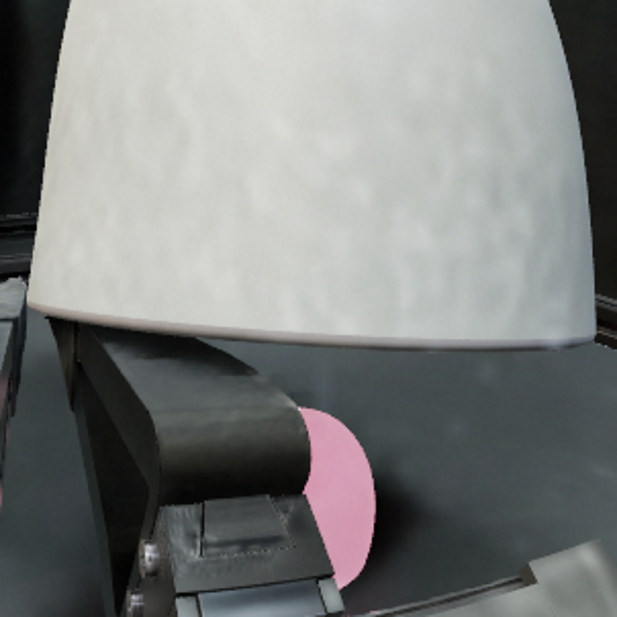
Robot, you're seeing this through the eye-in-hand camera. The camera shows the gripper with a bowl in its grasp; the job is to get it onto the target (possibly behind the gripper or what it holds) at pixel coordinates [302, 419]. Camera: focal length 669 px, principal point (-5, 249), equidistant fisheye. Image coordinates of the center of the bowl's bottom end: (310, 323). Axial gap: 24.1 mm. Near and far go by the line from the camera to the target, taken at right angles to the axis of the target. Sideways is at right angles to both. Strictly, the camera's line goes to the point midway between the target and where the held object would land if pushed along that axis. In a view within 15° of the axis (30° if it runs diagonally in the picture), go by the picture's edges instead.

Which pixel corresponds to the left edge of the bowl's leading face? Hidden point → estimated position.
(47, 305)
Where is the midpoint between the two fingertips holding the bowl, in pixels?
(35, 282)
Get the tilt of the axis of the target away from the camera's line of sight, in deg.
64
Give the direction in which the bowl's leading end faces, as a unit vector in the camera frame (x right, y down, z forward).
[-0.06, 1.00, -0.03]
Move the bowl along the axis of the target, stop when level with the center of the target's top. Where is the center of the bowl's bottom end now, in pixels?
(300, 423)
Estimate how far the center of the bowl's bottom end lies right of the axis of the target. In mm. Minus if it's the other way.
-0.4
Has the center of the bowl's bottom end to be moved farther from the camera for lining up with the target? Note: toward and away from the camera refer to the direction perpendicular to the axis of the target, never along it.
Yes
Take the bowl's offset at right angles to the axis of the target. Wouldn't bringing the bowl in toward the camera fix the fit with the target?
No
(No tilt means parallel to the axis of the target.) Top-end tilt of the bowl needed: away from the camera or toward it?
The top end needs tilting 15° toward the camera.
